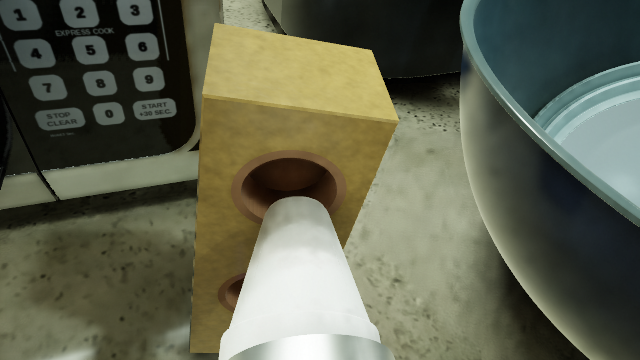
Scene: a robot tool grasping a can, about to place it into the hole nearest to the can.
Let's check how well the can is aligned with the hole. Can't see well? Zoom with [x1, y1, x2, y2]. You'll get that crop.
[120, 100, 380, 360]
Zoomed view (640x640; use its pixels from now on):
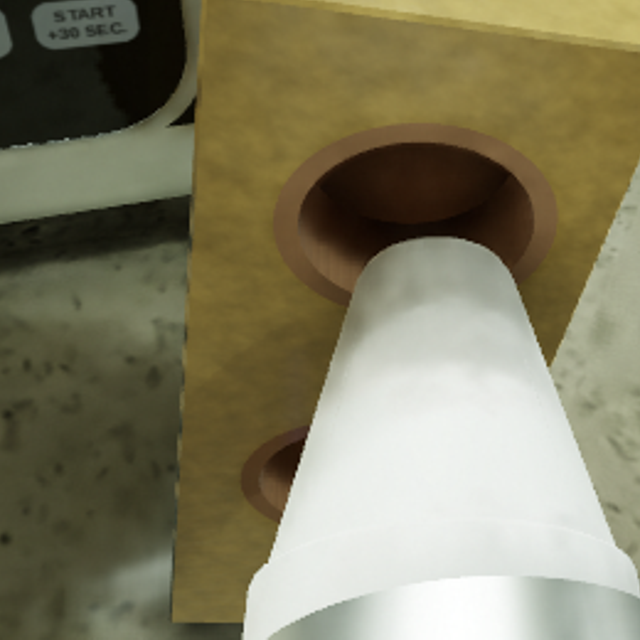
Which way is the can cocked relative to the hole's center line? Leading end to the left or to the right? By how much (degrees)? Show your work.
Leading end at [434, 271]
30 mm back along its center line: [445, 510]
If it were straight, that would be at [453, 501]
The difference has a component of 8.2 px to the left
At about 10.28 px/mm, that's 8.2 / 10.28 = 0.8 mm
Its back end leans asin(0.8 / 30) = 2° that way, so its leading end points to the right
Answer: right, 2 deg
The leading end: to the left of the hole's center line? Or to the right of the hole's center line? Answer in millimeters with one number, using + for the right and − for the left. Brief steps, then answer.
Leading end at [434, 271], hole at [417, 228]
Gap along the axis ≈ 3.6 mm
Pushed straight in, it lands at [432, 249]
Its miss has a component of 13.1 px to the right
Scale that way ≈ 8.46 px/mm
Offset = 13.1 / 8.46 = 1.5 mm
Answer: 1.5
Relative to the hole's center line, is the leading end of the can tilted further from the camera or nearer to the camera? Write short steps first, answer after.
If it were straight, the can would be seen about 48° from end-on
It's seen about 51° from end-on
Its back end leans 51 - 48 = 3° further from the camera, so its leading end points nearer to the camera
Answer: nearer
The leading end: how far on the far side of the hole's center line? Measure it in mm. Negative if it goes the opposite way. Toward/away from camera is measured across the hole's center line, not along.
3.7
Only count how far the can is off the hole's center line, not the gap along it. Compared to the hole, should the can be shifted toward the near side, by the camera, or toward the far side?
Toward the near side, 3.7 mm.
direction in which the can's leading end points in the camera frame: [-0.07, -0.73, 0.68]
